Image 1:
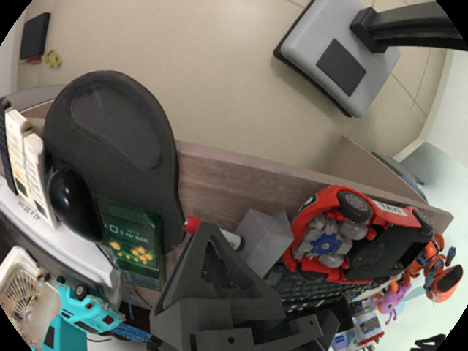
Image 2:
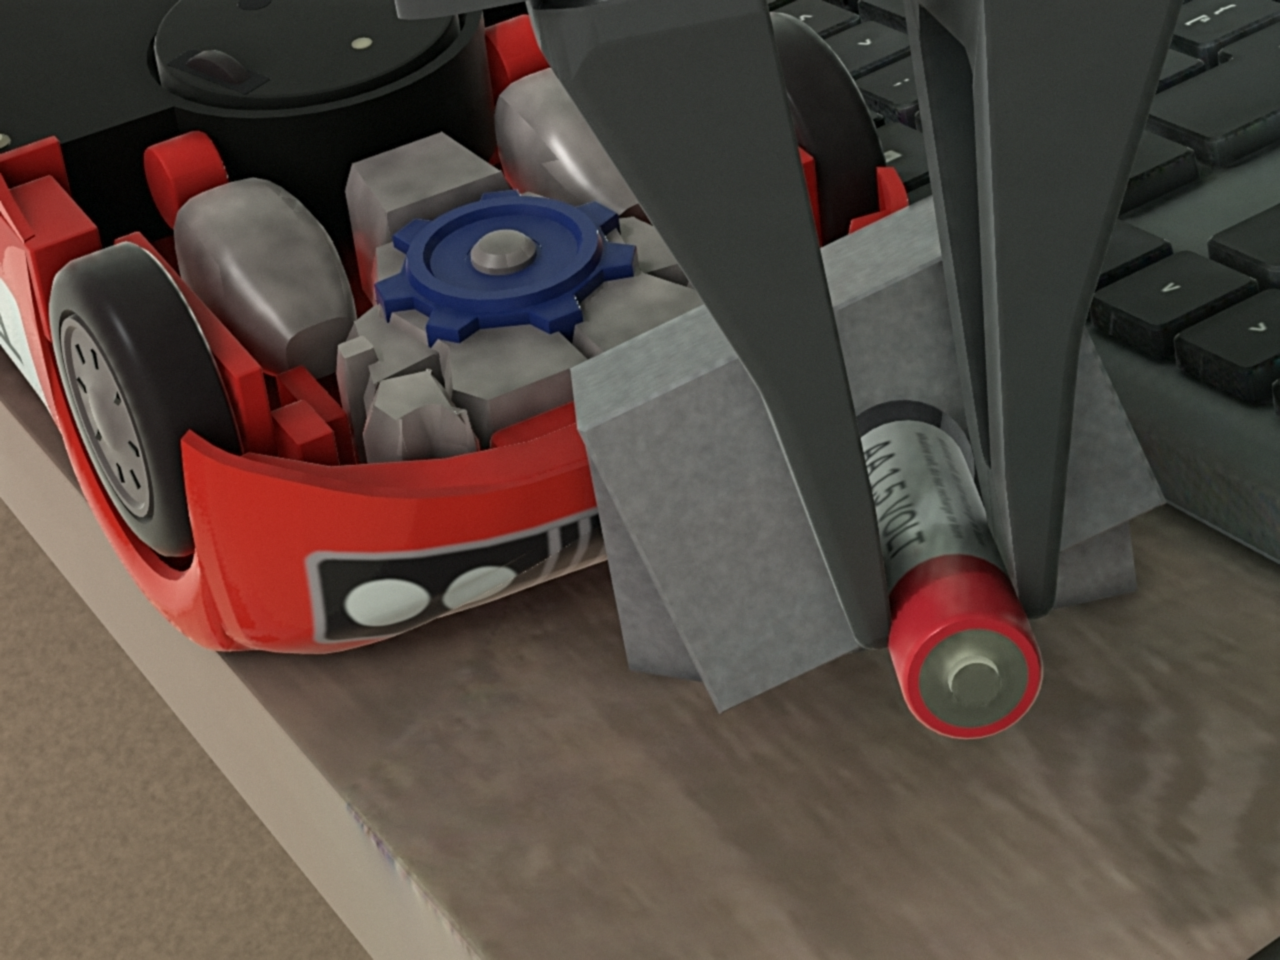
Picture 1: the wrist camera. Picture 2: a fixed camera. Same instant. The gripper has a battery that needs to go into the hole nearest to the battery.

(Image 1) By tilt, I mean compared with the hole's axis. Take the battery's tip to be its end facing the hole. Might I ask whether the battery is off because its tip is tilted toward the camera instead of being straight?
Yes

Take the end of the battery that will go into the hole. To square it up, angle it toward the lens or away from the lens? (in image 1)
Away from the lens

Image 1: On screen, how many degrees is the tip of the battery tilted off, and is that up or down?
8°, down
